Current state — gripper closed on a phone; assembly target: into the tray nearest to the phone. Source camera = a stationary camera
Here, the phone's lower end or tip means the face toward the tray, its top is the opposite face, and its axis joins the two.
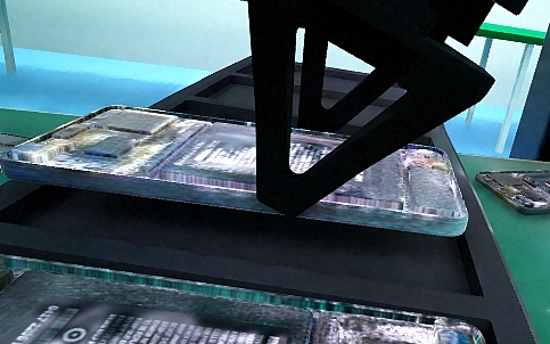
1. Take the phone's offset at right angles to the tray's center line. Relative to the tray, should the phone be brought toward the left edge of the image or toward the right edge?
It should be brought toward the right edge.

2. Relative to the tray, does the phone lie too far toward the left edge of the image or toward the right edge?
It lies too far toward the left edge.
